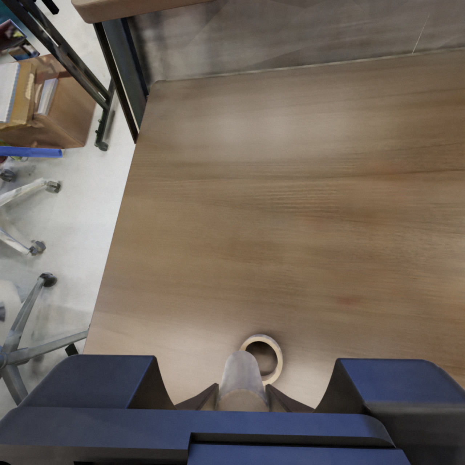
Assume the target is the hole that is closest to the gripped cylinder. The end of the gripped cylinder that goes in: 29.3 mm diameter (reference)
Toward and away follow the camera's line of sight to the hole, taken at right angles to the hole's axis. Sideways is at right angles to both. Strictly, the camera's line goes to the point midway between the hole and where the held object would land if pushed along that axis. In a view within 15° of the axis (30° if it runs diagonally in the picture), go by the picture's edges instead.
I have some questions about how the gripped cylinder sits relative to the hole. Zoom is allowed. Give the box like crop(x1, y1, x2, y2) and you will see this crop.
crop(160, 310, 300, 450)
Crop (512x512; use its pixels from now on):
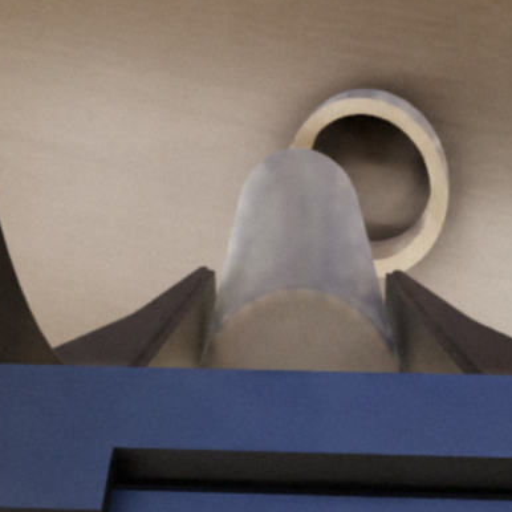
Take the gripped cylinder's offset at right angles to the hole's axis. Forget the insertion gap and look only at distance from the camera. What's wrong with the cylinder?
Too far from the camera.
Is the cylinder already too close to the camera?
No
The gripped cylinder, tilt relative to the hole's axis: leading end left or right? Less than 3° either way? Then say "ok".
left
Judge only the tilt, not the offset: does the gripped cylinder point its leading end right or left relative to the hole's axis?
left
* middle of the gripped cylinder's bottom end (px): [298, 214]
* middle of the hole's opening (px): [364, 185]
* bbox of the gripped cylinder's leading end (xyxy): [237, 146, 359, 283]
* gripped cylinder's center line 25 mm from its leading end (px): [299, 250]
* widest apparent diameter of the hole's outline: 147 px
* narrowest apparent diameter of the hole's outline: 128 px
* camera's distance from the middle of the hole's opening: 23.8 cm
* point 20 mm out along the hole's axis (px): [355, 208]
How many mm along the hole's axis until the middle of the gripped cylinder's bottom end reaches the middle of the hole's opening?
Unclear from nearly end-on: roughly 0 to 21 mm. A look from the side would settle it.
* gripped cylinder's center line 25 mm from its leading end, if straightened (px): [278, 248]
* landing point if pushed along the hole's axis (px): [305, 202]
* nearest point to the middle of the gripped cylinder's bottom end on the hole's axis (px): [360, 196]
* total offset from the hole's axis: 15.6 mm
